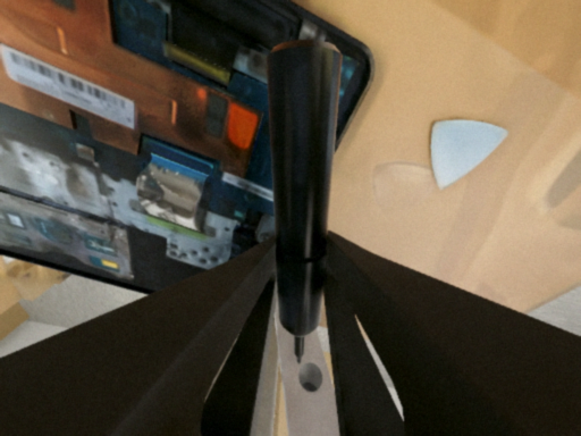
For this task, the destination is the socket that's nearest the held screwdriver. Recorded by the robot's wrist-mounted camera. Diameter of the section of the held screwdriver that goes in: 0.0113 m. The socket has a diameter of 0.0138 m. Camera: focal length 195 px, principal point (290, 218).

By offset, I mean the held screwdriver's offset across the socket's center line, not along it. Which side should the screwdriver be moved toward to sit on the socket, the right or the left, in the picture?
right
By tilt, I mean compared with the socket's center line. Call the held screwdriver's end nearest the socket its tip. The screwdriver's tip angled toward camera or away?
toward
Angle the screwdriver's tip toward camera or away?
away
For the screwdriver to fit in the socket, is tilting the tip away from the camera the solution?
Yes
